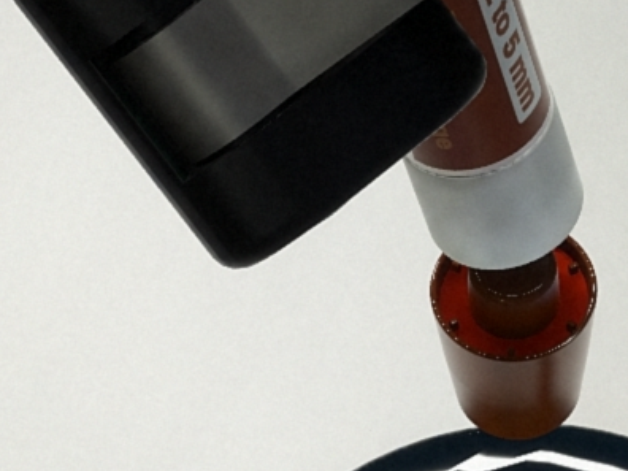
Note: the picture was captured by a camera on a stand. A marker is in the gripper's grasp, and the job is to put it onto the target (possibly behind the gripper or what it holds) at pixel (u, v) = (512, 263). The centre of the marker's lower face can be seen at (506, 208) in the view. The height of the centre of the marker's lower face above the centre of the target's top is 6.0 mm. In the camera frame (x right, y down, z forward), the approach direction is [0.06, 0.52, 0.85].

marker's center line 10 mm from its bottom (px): (486, 150)
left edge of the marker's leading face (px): (428, 222)
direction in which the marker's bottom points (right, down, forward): [0.25, 0.63, 0.74]

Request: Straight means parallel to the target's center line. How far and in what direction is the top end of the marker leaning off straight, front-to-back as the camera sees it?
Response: 9° away from the camera

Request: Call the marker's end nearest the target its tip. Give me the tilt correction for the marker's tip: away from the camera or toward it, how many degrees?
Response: Away from the camera, 9°

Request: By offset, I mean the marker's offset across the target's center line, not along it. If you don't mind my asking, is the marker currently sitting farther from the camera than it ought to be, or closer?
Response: farther

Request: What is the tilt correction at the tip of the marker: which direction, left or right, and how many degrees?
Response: Left, 11°

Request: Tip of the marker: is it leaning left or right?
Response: Right.
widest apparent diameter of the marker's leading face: 160 px
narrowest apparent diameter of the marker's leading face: 118 px
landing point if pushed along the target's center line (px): (507, 236)
